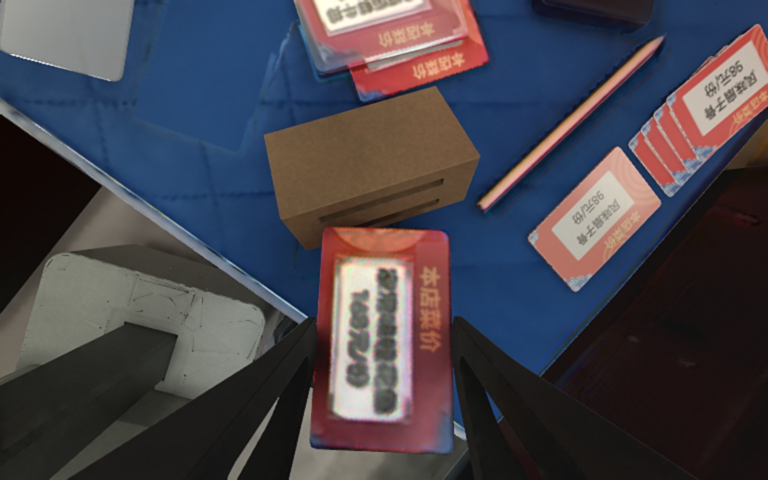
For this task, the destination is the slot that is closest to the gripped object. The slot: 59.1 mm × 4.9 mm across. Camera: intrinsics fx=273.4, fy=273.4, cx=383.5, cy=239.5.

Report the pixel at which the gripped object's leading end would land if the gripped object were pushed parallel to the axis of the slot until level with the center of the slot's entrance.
(378, 206)
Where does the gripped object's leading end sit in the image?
(386, 227)
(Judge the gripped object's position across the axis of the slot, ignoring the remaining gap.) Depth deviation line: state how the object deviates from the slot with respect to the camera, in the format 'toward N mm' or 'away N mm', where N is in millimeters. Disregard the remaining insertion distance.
away 3.4 mm
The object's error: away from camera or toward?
Away from the camera.
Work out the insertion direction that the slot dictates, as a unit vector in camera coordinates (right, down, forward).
[-0.32, -0.85, 0.41]
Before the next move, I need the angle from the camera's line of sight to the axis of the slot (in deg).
58.0 degrees
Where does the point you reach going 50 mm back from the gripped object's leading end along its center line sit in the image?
(383, 346)
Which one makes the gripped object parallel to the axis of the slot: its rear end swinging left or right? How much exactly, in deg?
right, 22.0 degrees
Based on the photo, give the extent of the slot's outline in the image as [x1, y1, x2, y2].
[317, 177, 444, 223]
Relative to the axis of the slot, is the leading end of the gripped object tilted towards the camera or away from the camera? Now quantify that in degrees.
towards, 12.4 degrees
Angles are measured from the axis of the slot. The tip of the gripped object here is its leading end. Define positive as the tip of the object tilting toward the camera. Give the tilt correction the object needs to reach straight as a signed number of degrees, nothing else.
-12.4
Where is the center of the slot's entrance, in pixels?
(382, 200)
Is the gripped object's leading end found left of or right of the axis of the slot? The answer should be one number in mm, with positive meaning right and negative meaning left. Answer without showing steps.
-2.9
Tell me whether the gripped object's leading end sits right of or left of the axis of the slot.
left
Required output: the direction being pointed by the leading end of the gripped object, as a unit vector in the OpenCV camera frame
[0.02, -0.98, 0.18]
